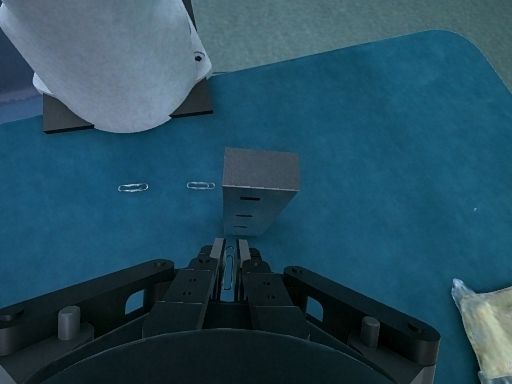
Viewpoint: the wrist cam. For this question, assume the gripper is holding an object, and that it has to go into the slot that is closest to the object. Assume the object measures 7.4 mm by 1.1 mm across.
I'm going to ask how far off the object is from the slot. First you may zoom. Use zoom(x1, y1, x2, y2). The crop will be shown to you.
zoom(170, 180, 290, 300)
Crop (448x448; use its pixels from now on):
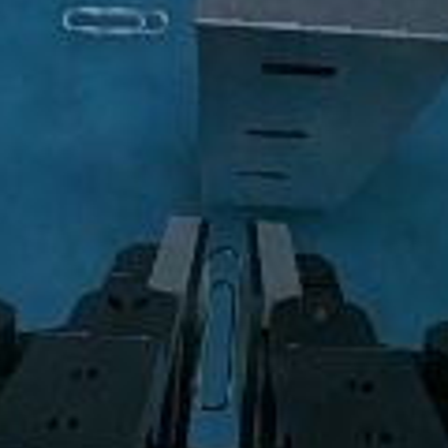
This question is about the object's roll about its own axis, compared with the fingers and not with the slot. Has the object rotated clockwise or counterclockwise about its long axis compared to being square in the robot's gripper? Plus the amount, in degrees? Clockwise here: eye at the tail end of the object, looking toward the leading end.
Hard to tell from this view: probably between 25.0 degrees clockwise and 16.0 degrees counterclockwise. I'd look again from closer, or from another side.
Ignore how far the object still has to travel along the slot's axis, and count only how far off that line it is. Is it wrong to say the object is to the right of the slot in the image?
Yes
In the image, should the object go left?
No
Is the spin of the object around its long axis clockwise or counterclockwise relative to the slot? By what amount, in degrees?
Hard to tell from this view: probably between 18.0 degrees clockwise and 23.0 degrees counterclockwise. A closer look or another angle would help.
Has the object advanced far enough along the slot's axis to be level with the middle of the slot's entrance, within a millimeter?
No
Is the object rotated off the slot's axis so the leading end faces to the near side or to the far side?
Far side
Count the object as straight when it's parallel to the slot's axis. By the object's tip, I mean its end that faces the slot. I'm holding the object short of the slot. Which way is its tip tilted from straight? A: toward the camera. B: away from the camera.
B
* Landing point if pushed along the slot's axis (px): x=233, y=131
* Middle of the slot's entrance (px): x=277, y=134
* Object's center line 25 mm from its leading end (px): x=215, y=394
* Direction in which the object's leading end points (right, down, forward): [0.01, -0.84, 0.54]
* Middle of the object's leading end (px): x=225, y=247
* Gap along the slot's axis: 21 mm
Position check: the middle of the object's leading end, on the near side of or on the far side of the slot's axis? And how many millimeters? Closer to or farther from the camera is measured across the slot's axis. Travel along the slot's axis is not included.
Hard to tell from this view: probably between 6 mm to the near side and 7 mm to the far side. I'd look again from closer, or from another side.
